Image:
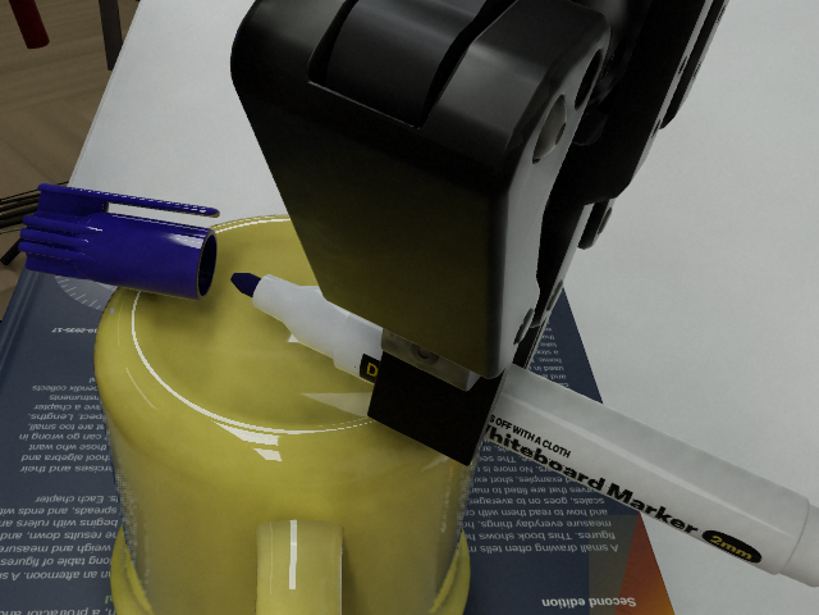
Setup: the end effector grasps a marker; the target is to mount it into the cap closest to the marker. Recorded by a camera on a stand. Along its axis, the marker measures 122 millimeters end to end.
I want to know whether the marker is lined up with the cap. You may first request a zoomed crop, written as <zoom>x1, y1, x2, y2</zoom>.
<zoom>120, 130, 360, 370</zoom>
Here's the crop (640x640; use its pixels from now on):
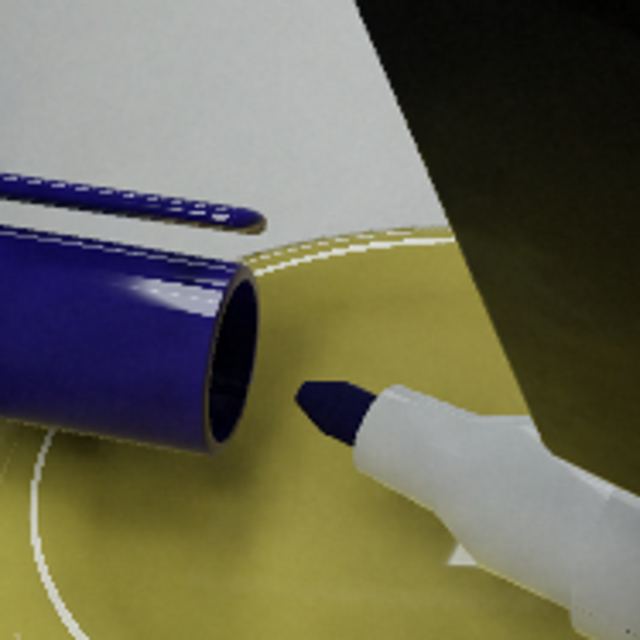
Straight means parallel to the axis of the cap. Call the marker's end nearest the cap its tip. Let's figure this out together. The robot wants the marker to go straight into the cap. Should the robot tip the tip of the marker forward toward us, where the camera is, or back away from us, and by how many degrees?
Forward toward us, 14 degrees.
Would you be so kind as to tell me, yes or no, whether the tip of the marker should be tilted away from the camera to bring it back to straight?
No
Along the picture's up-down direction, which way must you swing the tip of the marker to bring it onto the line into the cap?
Downward
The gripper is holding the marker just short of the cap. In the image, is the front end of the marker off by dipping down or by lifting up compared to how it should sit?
up
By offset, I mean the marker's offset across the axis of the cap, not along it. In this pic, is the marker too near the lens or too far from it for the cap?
Too near
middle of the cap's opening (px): (233, 361)
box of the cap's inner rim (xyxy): [208, 279, 256, 442]
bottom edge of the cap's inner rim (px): (219, 443)
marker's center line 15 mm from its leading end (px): (465, 467)
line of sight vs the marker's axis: 64°
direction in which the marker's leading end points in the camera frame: [-0.88, -0.40, 0.26]
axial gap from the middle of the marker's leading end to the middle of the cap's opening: 7 mm
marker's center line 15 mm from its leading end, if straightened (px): (491, 423)
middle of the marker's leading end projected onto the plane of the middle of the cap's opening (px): (204, 374)
